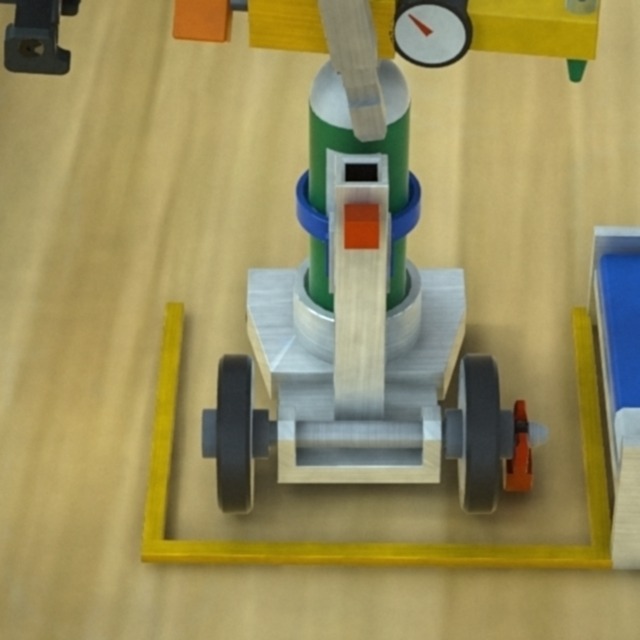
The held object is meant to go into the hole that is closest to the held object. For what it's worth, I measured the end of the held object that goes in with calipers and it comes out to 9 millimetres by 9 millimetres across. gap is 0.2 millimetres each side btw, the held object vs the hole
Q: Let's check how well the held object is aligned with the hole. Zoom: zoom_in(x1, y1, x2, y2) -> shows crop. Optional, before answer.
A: zoom_in(300, 60, 510, 270)
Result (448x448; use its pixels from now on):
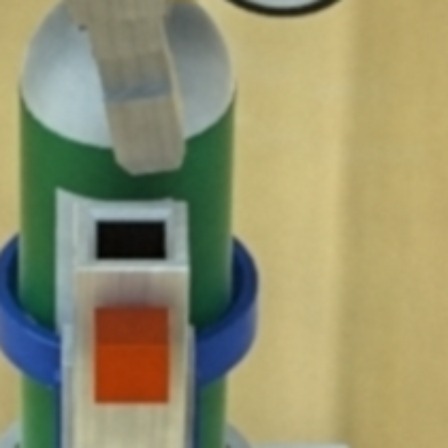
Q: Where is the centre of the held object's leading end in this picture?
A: (154, 156)
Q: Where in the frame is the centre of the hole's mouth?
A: (131, 234)
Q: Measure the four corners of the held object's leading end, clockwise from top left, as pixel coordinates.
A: (126, 140), (180, 133), (182, 172), (127, 179)
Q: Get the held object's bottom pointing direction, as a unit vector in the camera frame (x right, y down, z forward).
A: [0.17, 0.64, 0.75]
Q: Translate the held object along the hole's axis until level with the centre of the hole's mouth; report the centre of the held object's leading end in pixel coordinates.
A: (153, 225)
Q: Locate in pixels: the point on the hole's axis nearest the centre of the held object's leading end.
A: (132, 165)
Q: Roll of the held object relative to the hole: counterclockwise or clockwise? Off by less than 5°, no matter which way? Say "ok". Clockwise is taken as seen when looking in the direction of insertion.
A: ok
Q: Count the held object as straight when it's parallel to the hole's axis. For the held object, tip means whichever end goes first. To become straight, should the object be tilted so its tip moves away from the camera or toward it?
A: It should be tilted so its tip moves toward the camera.
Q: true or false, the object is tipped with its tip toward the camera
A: false
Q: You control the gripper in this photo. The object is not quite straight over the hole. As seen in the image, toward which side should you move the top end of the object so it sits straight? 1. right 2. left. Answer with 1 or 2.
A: 1
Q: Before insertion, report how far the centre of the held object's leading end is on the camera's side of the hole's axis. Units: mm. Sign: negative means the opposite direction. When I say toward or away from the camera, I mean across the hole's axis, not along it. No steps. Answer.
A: -2
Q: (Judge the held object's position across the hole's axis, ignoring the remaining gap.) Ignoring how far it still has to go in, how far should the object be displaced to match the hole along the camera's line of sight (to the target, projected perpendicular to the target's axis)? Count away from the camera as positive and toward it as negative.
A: -2 mm
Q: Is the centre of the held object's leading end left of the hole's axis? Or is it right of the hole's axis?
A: Right
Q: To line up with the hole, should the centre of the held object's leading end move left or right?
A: Left
